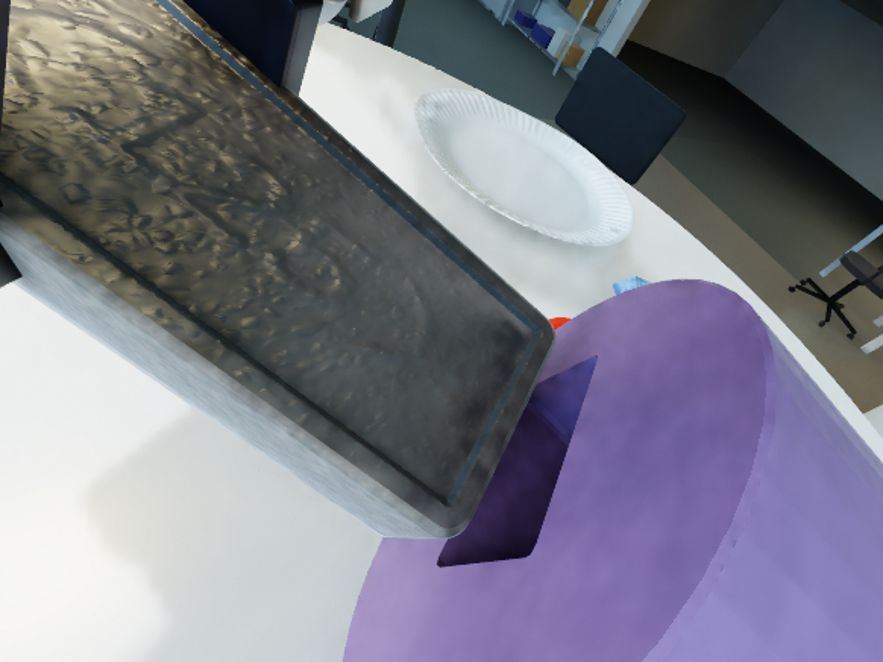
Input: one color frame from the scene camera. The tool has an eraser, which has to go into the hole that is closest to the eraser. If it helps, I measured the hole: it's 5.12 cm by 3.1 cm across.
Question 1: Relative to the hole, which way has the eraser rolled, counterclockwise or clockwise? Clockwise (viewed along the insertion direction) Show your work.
Across its leading end, its midline runs from (427, 540) to (525, 354)
Matched to the hole, that would run from (436, 539) to (518, 359)
So it's rolled about 8° clockwise
Answer: Clockwise
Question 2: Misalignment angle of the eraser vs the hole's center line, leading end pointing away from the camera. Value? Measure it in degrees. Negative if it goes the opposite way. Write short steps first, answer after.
Leading end at (484, 433)
50 mm back along its center line: (293, 282)
If it were straight, that would be at (306, 268)
The difference has a component of 0.3 px away from the camera
At about 0.97 px/mm, that's 0.3 / 0.97 = 0.3 mm
Its back end leans asin(0.3 / 50) = 0° that way
Answer: 0
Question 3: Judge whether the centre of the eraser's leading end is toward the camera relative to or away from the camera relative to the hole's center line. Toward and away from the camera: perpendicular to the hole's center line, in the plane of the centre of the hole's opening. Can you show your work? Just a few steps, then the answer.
Leading end at (484, 433), hole at (524, 450)
Gap along the axis ≈ 10.6 mm
Pushed straight in, it lands at (517, 464)
Its miss has a component of 3.8 px toward the camera
Scale that way ≈ 1.94 px/mm
Offset = 3.8 / 1.94 = 2.0 mm
Answer: Toward
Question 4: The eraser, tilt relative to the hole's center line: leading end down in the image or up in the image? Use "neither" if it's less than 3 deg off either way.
Up
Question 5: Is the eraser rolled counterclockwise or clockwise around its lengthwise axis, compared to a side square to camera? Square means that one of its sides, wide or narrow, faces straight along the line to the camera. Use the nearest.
Counterclockwise
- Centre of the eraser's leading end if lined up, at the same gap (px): (491, 420)
